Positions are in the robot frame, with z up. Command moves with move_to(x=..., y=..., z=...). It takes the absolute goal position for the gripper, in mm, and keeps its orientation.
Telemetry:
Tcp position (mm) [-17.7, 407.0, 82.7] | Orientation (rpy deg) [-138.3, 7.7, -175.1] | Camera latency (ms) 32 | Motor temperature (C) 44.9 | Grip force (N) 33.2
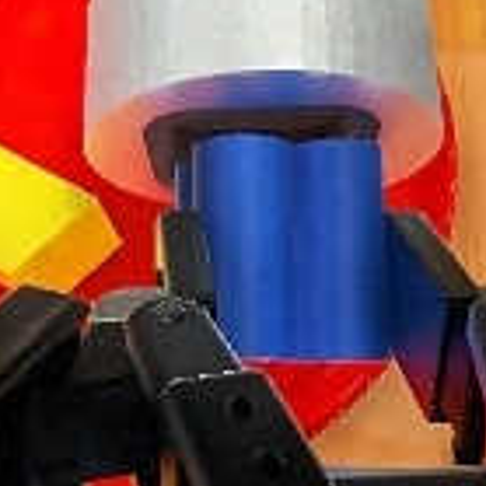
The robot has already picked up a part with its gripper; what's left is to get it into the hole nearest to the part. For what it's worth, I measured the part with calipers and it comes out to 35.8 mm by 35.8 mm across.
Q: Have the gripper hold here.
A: move_to(x=-17.7, y=407.0, z=82.7)
